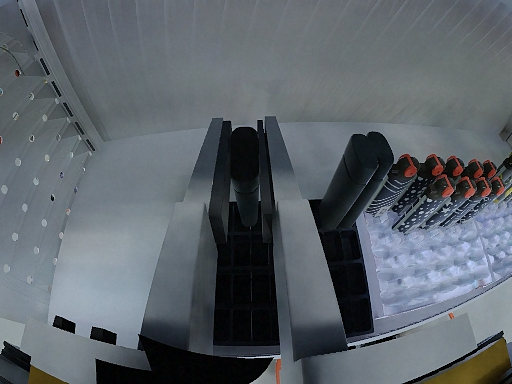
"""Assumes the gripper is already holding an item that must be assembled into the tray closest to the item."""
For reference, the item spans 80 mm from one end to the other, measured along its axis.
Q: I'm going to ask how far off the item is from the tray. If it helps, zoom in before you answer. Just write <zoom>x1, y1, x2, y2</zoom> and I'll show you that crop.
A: <zoom>40, 10, 340, 310</zoom>
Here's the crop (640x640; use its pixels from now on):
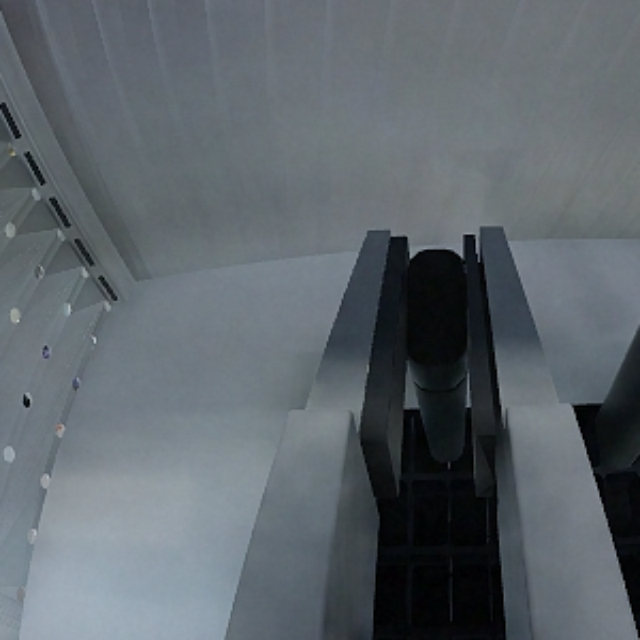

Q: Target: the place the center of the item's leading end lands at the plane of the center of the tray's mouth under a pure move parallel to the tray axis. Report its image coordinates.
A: [446, 433]

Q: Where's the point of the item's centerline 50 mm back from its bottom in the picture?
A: [441, 368]

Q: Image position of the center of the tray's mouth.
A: [448, 442]

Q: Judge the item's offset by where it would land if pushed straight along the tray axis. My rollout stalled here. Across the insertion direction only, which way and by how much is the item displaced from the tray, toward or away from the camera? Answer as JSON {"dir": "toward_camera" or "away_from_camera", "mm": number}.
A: {"dir": "away_from_camera", "mm": 3.1}

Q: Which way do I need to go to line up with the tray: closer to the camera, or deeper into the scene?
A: Closer to the camera.

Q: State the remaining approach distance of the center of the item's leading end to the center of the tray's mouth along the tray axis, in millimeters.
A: 3.5 mm

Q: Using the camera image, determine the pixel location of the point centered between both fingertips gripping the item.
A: [436, 262]

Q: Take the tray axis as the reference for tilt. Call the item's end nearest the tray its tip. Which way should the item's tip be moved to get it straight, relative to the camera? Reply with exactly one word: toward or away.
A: toward

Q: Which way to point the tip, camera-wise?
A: Toward the camera.

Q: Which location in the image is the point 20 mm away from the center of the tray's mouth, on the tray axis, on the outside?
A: [446, 408]

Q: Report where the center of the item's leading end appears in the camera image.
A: [446, 428]

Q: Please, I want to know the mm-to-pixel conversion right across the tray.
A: 3.2

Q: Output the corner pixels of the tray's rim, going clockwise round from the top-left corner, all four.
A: [305, 415], [594, 408], [603, 467], [296, 473]
